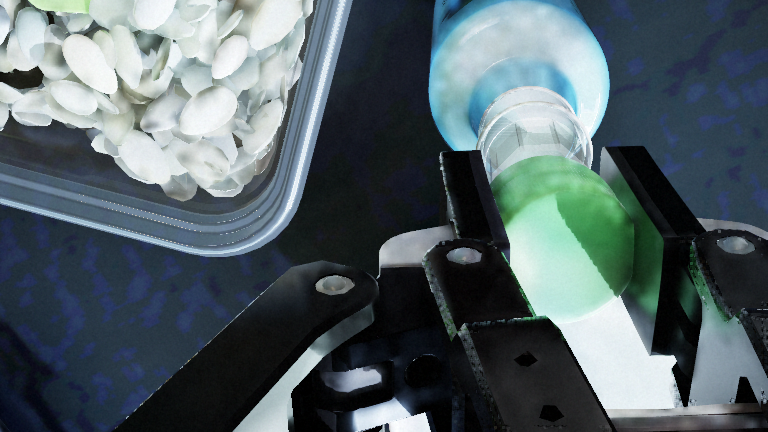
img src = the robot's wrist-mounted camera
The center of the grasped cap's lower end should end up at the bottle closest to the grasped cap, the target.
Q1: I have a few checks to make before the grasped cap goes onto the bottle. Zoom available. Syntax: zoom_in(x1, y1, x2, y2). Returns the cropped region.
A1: zoom_in(420, 90, 660, 330)
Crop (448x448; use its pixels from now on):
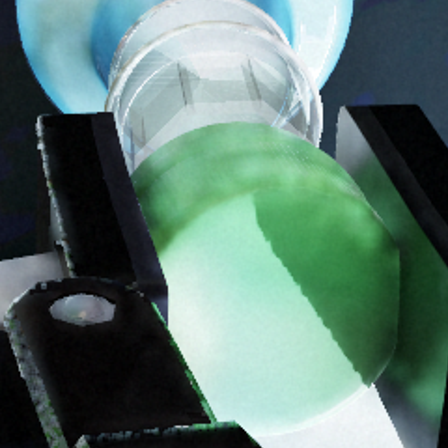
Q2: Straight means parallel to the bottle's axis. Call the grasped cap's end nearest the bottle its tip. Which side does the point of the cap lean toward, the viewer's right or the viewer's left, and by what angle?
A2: The viewer's left, 7°
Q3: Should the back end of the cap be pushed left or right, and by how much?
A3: Left, 7°
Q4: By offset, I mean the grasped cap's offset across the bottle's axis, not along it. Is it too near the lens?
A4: Yes
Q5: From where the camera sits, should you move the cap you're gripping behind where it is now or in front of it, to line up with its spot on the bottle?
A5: Behind
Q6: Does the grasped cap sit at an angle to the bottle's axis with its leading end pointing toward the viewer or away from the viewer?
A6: away
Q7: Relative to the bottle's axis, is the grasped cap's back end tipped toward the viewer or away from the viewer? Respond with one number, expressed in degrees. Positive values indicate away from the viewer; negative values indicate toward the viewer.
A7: -4
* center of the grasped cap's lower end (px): (230, 243)
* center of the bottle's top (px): (225, 185)
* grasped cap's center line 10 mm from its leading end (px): (250, 278)
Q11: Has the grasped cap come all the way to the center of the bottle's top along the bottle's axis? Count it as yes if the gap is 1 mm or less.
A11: no
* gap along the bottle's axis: 18.1 mm
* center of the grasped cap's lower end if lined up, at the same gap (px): (242, 257)
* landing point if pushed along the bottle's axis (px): (214, 171)
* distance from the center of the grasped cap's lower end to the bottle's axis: 2.0 mm
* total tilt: 8 degrees
